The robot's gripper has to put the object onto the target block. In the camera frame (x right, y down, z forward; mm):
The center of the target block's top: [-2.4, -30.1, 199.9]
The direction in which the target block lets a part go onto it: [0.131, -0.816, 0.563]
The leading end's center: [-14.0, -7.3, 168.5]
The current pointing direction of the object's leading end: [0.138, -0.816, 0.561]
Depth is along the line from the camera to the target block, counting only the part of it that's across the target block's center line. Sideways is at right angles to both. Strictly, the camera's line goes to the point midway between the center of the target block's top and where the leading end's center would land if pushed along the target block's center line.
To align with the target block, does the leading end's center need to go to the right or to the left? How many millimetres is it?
8.8 mm right
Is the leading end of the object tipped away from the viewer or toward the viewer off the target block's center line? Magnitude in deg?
0°
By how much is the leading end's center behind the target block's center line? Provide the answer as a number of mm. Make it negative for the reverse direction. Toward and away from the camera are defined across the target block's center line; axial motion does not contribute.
-11.6
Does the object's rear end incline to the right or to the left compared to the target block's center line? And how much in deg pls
0°
